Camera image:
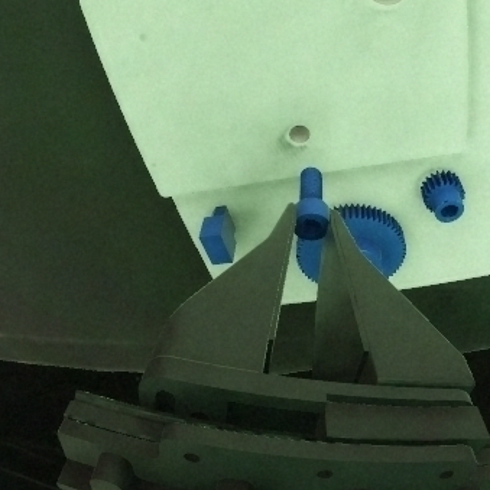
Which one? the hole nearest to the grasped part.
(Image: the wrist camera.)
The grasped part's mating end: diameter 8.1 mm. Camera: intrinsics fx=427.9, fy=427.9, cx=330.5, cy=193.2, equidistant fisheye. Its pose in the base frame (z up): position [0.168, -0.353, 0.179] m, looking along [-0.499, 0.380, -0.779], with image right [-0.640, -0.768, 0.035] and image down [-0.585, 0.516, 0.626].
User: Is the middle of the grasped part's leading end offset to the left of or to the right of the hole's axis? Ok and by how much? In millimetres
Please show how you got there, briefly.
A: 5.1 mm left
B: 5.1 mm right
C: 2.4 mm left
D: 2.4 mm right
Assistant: Leading end at [311, 175], hole at [299, 134]
Gap along the axis ≈ 30.2 mm
Pushed straight in, it lands at [311, 134]
Its miss has a component of 11.7 px right
Scale that way ≈ 2.31 px/mm
Offset = 11.7 / 2.31 = 5.1 mm
Final answer: B

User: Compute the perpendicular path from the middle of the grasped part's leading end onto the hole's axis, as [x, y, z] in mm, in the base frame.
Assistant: [3.3, 3.9, 0.0]

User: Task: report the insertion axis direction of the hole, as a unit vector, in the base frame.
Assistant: [0.00, 0.00, -1.00]

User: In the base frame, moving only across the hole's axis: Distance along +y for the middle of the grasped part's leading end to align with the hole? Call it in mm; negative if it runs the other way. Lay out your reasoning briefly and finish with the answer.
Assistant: Move right ≈ -5.1 mm, along [-0.68, -0.73, 0.00]
Move to the far side ≈ 0.3 mm, along [-0.73, 0.68, 0.00]
y: -5.1 × -0.73 + 0.3 × 0.68 = 3.9 mm
Final answer: +3.9

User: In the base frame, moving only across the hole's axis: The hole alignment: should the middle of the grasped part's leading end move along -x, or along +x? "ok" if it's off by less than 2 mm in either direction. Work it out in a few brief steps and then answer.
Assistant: Move right ≈ -5.1 mm, along [-0.68, -0.73, 0.00]
Move to the far side ≈ 0.3 mm, along [-0.73, 0.68, 0.00]
x: -5.1 × -0.68 + 0.3 × -0.73 = 3.2 mm
Final answer: +x

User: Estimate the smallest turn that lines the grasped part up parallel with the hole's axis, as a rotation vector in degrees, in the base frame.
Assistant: [0, 1, 0]

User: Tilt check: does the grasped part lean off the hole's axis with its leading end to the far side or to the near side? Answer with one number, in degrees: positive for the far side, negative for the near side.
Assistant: -1

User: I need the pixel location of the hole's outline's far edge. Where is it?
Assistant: [299, 143]

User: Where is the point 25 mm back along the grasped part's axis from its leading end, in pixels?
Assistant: [311, 221]

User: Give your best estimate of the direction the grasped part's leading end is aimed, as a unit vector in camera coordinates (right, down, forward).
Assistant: [-0.04, -0.63, 0.77]

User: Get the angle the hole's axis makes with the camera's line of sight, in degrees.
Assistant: 31°

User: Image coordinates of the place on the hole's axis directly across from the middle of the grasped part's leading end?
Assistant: [297, 175]
